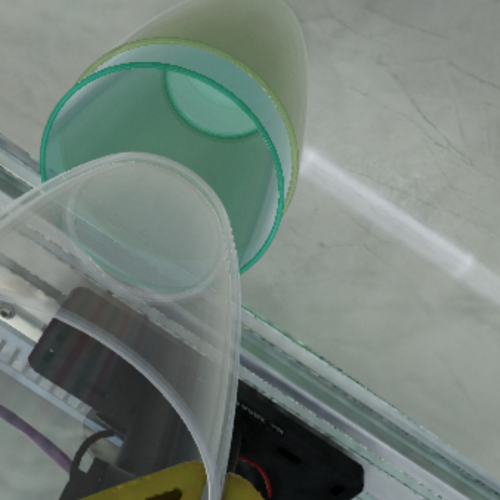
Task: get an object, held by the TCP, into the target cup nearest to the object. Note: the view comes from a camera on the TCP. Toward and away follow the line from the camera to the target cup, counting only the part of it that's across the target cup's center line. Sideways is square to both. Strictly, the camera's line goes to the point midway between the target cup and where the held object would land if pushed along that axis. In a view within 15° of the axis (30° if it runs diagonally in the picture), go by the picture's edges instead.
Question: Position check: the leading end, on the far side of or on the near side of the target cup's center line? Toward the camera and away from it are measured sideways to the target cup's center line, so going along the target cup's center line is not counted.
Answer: Near side

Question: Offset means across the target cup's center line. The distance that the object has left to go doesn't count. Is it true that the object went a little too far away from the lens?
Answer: No

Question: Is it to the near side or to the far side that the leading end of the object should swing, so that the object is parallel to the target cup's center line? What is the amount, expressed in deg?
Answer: Far side, 1°

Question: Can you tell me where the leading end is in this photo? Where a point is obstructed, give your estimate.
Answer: (146, 230)

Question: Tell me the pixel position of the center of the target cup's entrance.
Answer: (155, 186)

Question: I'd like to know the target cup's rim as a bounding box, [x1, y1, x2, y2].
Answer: [43, 69, 278, 286]

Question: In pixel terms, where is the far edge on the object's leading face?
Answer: (112, 287)

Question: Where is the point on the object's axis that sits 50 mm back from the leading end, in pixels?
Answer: (79, 348)

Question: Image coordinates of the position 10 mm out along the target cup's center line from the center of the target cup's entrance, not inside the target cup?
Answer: (145, 202)

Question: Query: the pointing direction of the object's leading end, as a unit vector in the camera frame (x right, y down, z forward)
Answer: [0.32, -0.53, 0.78]

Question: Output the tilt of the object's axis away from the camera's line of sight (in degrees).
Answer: 36°

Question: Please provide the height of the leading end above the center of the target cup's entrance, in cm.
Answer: 2.70 cm

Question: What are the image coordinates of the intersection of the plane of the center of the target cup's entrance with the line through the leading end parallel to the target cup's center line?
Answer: (172, 184)

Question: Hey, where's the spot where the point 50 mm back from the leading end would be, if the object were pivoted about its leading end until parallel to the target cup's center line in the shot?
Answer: (79, 347)
